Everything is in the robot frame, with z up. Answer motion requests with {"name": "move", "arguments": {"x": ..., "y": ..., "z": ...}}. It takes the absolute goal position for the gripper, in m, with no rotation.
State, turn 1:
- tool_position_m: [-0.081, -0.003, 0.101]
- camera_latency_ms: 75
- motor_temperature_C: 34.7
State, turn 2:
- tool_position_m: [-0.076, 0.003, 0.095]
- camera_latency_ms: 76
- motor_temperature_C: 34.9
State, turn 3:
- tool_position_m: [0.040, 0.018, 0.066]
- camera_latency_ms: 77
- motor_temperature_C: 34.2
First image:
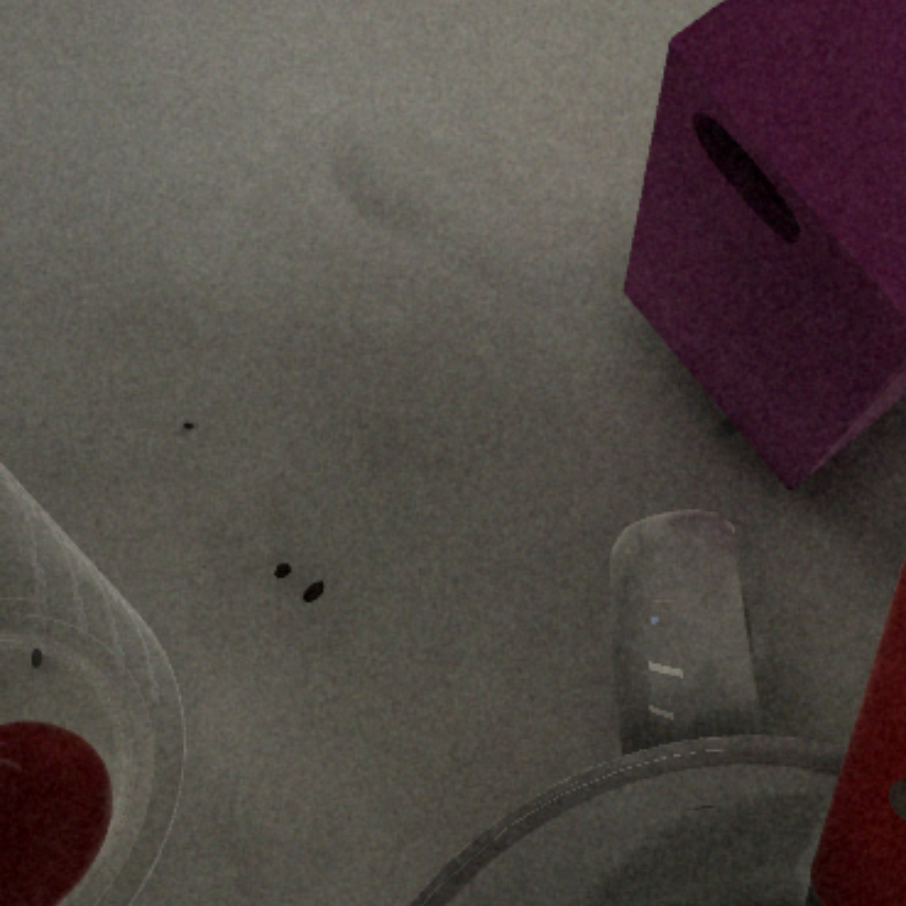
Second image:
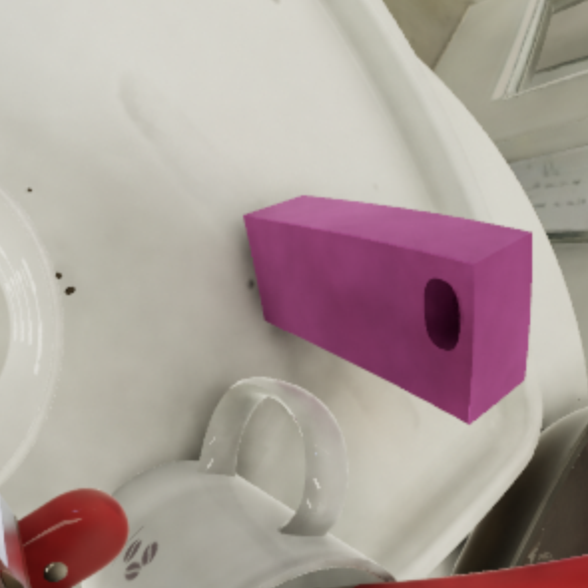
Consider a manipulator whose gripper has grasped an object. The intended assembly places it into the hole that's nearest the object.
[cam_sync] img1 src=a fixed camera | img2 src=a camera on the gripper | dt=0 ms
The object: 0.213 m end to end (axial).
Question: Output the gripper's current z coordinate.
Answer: 0.066
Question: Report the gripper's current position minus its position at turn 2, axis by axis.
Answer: [0.116, 0.015, -0.029]
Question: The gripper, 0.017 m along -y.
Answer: {"name": "move", "arguments": {"x": 0.040, "y": 0.001, "z": 0.066}}
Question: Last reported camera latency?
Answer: 77 ms
